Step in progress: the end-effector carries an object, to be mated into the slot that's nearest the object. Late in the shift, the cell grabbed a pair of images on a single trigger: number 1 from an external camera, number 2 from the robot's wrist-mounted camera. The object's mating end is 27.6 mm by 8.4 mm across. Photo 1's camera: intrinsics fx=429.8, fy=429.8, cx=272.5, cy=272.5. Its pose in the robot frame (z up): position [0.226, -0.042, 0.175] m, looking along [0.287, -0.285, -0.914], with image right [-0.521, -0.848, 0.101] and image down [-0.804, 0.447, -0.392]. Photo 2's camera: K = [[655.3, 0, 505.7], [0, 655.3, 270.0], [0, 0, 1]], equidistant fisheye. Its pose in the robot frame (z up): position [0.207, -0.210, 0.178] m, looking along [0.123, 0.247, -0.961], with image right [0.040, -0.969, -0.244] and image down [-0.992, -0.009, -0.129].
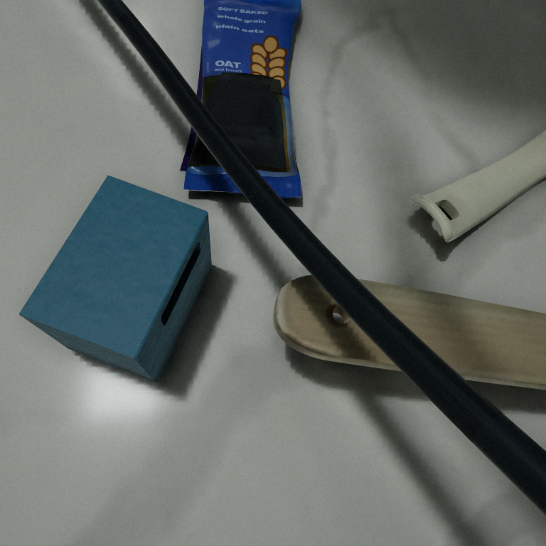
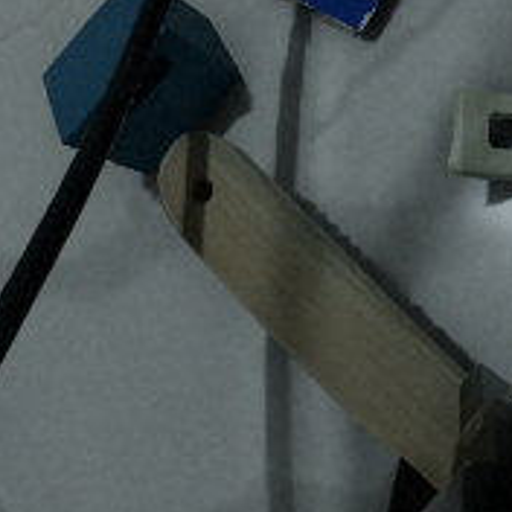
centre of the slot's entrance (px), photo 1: [182, 282]
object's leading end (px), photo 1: [274, 307]
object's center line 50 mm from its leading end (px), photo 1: [423, 333]
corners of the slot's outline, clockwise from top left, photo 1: [199, 239], [200, 252], [164, 327], [160, 318]
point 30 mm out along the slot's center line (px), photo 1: [269, 315]
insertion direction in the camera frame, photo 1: [-0.94, -0.35, 0.04]
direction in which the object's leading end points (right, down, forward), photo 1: [-0.98, -0.18, -0.06]
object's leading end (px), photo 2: [176, 151]
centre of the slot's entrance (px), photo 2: [136, 91]
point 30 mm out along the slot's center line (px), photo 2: [166, 158]
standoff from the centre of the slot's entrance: 30.4 mm
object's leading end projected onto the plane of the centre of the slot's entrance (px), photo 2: [145, 84]
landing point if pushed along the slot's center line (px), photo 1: [186, 274]
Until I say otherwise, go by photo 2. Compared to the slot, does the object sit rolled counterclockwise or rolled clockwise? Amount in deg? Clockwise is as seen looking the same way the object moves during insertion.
0°
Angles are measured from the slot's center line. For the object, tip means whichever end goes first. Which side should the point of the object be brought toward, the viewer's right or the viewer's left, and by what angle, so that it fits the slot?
The viewer's right, 11°
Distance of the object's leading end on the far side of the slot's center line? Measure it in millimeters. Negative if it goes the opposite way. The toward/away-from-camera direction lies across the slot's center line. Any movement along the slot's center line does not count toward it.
-0.9
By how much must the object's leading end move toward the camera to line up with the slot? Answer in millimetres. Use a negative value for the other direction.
-0.9
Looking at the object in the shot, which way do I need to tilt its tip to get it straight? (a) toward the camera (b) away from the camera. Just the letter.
a
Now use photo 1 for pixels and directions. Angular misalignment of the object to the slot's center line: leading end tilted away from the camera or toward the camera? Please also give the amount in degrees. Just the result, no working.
toward, 5°
